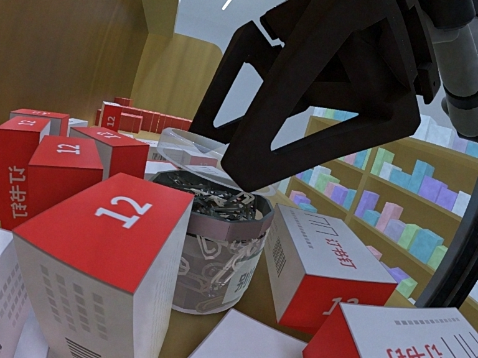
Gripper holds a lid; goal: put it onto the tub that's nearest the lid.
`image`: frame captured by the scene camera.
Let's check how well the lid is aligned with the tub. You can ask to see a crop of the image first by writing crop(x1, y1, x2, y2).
crop(80, 40, 340, 300)
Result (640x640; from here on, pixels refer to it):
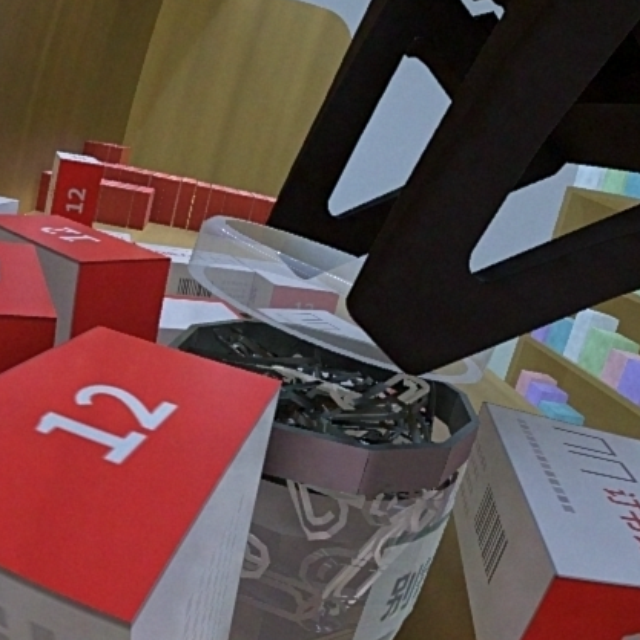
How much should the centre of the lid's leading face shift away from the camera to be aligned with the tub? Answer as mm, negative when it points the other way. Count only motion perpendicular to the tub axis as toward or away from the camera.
-15.3
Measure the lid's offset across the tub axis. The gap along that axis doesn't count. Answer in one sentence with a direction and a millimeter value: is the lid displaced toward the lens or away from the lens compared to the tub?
It is displaced 15.3 mm away from the lens.
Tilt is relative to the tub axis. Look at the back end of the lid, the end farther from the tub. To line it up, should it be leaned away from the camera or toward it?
Toward it
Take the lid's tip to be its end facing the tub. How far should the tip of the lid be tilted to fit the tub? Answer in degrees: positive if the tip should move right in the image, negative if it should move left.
+6°
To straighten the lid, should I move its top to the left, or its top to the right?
Top to the left
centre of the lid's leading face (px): [337, 314]
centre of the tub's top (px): [327, 371]
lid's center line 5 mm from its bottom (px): [347, 288]
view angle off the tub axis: 71 degrees
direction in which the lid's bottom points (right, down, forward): [-0.37, 0.91, 0.18]
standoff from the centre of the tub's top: 5.7 mm
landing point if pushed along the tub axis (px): [329, 344]
